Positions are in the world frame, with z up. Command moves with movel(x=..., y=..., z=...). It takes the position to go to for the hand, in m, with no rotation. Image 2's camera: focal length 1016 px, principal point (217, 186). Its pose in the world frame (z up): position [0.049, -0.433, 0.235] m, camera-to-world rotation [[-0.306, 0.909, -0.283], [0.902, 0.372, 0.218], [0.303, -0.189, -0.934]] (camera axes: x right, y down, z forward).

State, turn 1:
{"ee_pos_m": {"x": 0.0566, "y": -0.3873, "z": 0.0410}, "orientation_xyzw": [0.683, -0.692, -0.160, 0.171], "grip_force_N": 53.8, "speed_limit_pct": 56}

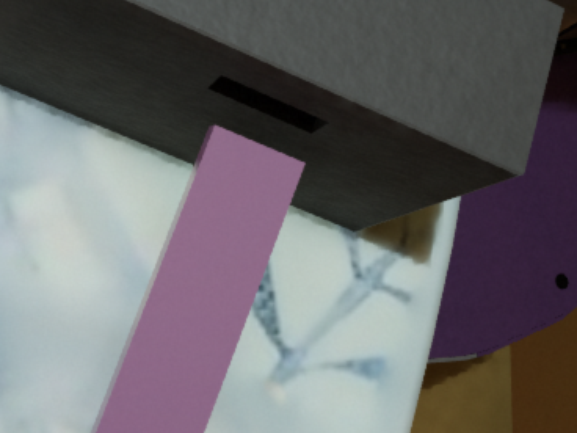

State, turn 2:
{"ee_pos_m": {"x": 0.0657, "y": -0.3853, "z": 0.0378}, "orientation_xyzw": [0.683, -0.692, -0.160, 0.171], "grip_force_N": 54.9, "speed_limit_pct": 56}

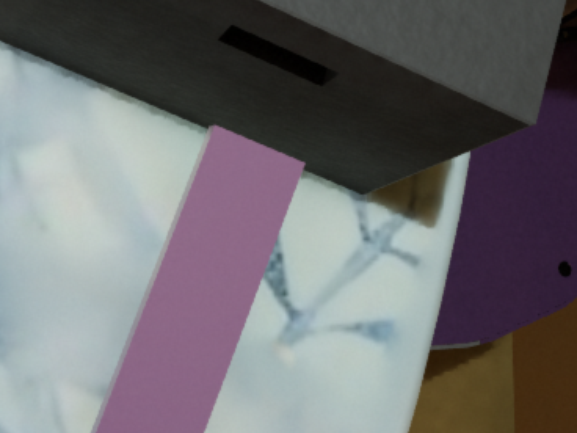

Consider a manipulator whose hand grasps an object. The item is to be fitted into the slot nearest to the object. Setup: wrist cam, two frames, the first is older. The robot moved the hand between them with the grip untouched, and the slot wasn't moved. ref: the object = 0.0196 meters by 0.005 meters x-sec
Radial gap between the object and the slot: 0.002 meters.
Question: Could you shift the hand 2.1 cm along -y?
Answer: movel(x=0.0657, y=-0.4063, z=0.0378)
